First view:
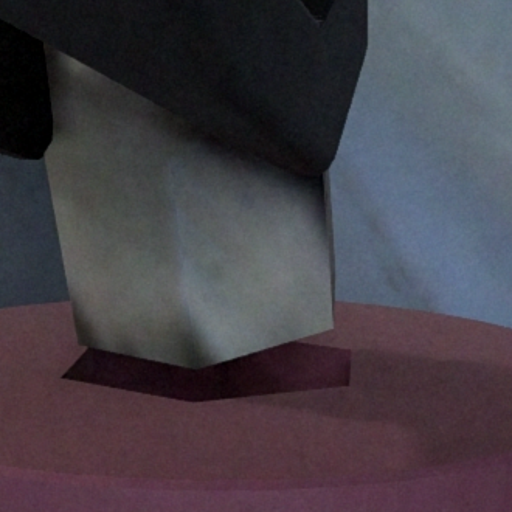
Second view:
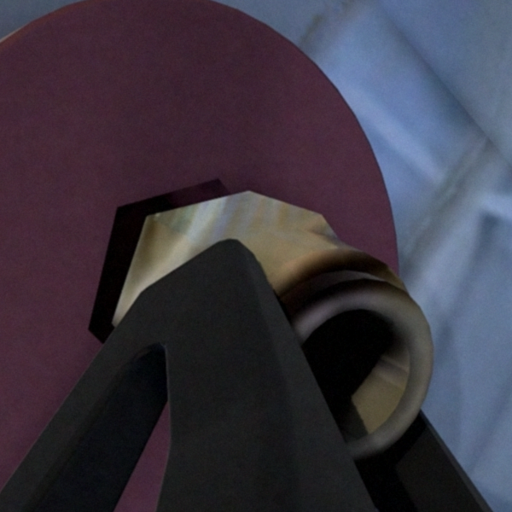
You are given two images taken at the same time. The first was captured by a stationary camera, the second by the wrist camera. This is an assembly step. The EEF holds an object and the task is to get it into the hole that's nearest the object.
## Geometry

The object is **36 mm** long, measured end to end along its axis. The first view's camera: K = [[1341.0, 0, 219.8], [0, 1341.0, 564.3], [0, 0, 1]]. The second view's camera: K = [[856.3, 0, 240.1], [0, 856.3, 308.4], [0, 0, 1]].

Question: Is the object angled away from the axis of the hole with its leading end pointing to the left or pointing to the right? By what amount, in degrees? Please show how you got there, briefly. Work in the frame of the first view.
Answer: Leading end at (211, 307)
10 mm back along its center line: (200, 214)
If it were straight, that would be at (211, 209)
The difference has a component of 11.2 px to the left
At about 9.81 px/mm, that's 11.2 / 9.81 = 1.1 mm
Its rear end leans asin(1.1 / 10) = 6° that way, so its leading end points to the right
Answer: right, 6°

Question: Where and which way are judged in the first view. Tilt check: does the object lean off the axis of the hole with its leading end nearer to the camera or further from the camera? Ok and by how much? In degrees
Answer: further, 12°
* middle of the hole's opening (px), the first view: (212, 363)
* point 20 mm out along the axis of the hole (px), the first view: (213, 168)
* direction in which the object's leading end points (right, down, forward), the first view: [0.11, 0.83, 0.55]
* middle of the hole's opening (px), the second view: (192, 291)
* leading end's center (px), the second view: (213, 293)
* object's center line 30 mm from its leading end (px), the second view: (323, 361)
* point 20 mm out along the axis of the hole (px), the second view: (274, 299)
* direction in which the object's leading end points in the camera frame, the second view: [-0.43, -0.26, 0.87]
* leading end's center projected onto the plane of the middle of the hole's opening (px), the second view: (191, 291)
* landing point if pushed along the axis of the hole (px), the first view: (210, 363)
